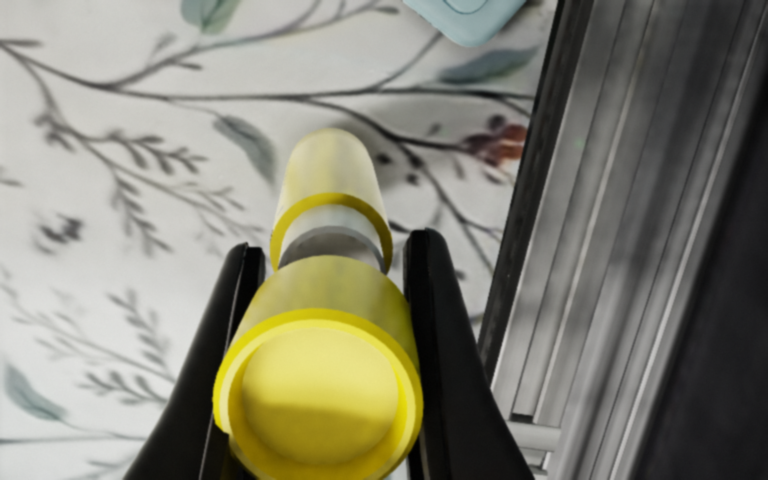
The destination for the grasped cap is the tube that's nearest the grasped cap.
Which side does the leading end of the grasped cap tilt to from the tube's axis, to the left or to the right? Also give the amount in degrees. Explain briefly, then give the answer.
Leading end at (329, 337)
20 mm back along its center line: (319, 401)
If it were straight, that would be at (330, 406)
The difference has a component of 10.9 px to the left
At about 8.09 px/mm, that's 10.9 / 8.09 = 1.3 mm
Its rear end leans asin(1.3 / 20) = 4° that way, so its leading end points to the right
Answer: 4 deg right
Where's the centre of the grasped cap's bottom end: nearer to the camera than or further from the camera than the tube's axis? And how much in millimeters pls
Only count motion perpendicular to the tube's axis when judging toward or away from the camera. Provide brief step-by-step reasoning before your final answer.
Leading end at (329, 337), tube at (332, 279)
Gap along the axis ≈ 24.4 mm
Pushed straight on, it lands at (329, 279)
Its miss has a component of 0.0 px nearer to the camera
Scale that way ≈ 5.24 px/mm
Offset = 0.0 / 5.24 = 0.0 mm
Answer: 0.0 mm
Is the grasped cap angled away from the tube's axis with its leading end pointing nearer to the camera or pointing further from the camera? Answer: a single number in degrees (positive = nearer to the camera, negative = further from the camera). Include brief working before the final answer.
If it were straight, the grasped cap would be seen about 25° from end-on
It's seen about 23° from end-on
Its rear end leans 25 - 23 = 2° nearer to the camera, so its leading end points further from the camera
Answer: -2
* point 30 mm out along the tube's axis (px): (333, 354)
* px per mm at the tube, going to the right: 5.6
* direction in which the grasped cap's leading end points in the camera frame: [0.00, -0.27, 0.96]
